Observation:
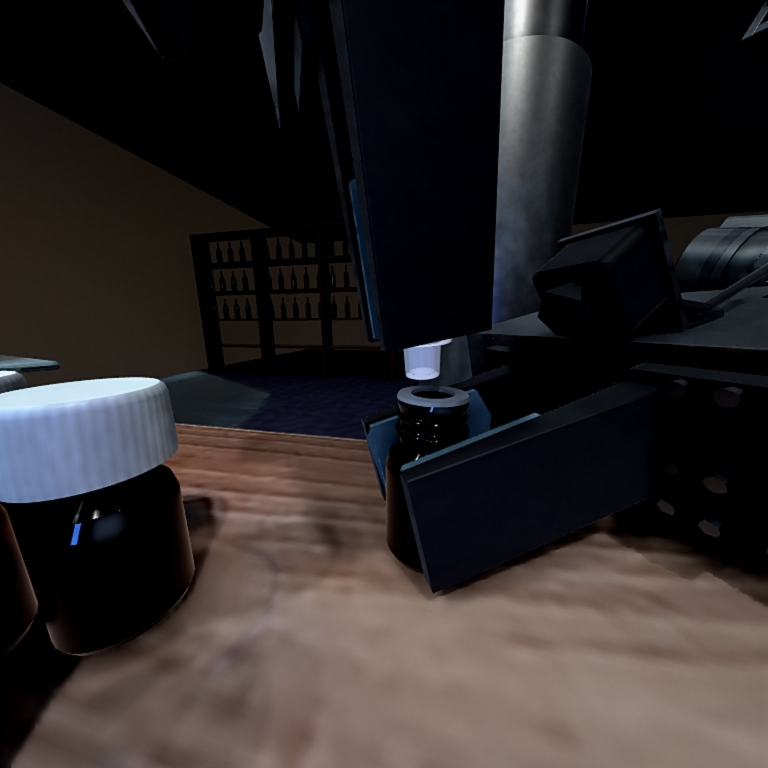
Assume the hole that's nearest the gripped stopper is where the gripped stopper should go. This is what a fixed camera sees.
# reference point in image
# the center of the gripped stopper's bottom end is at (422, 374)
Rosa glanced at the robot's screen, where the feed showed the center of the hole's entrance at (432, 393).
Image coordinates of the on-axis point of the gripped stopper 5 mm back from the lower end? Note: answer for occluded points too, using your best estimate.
(422, 358)
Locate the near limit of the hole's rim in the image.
(433, 398)
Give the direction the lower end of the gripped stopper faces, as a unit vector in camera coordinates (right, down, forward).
[0.07, 0.94, 0.33]
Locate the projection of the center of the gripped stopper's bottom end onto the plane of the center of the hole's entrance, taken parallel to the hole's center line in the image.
(422, 384)
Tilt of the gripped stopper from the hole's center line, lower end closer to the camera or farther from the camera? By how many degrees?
farther, 7°
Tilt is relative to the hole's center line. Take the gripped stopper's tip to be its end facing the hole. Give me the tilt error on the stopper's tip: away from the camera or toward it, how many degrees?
Away from the camera, 7°
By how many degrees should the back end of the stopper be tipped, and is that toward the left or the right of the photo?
3°, toward the right.
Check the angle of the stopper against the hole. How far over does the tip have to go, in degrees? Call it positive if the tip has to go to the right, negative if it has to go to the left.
-3°
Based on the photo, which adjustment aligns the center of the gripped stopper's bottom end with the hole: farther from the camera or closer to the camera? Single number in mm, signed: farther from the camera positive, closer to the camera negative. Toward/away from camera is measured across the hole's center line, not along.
-9.6
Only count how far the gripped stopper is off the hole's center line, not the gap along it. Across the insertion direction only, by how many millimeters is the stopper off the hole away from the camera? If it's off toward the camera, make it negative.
+9.6 mm
